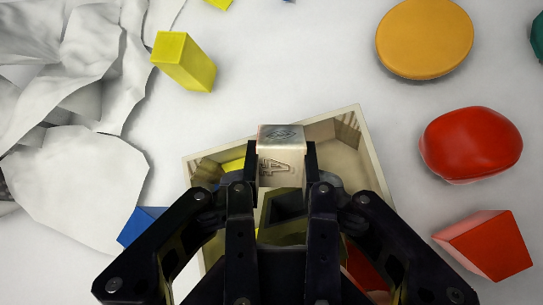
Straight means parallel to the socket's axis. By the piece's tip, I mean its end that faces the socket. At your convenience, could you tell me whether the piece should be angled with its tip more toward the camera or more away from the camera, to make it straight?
Toward

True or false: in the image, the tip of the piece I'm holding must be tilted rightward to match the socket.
True

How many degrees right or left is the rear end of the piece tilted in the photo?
18° right.
